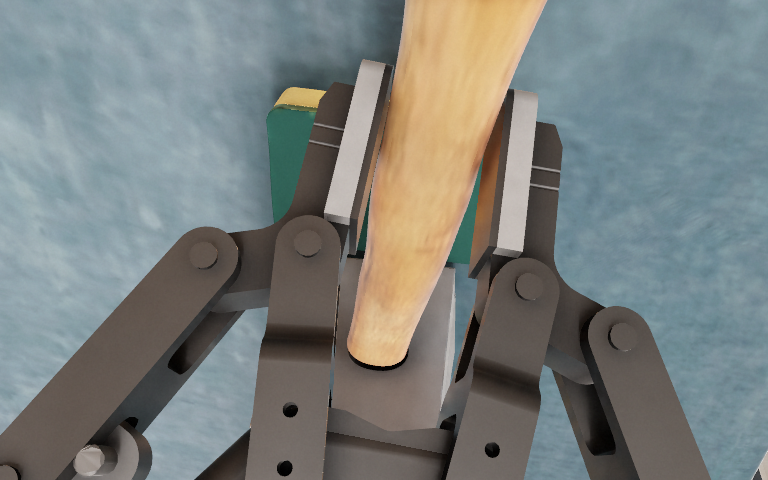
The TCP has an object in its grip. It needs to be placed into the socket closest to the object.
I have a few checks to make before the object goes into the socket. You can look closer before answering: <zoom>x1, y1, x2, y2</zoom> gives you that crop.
<zoom>310, 260, 470, 420</zoom>
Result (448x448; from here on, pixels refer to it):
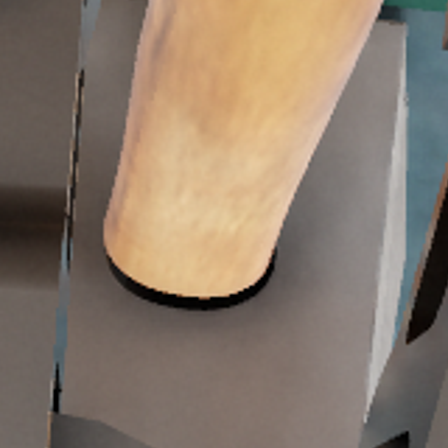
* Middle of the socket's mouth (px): x=190, y=248
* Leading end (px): x=187, y=239
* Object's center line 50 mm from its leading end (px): x=210, y=148
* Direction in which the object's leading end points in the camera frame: [-0.08, 0.41, 0.91]
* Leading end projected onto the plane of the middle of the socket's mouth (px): x=190, y=248
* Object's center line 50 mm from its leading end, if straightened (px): x=154, y=138
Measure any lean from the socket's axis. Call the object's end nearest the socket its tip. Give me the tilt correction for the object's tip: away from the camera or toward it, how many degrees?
Toward the camera, 5°
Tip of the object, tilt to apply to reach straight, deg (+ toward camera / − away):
5°
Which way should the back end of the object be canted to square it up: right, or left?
It should be canted left.
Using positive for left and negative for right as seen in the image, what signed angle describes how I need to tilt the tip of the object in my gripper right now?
-8°
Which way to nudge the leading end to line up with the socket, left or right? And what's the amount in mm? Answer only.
0.0 mm
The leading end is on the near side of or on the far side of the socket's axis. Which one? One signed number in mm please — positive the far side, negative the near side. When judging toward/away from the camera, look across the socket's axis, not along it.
0.1
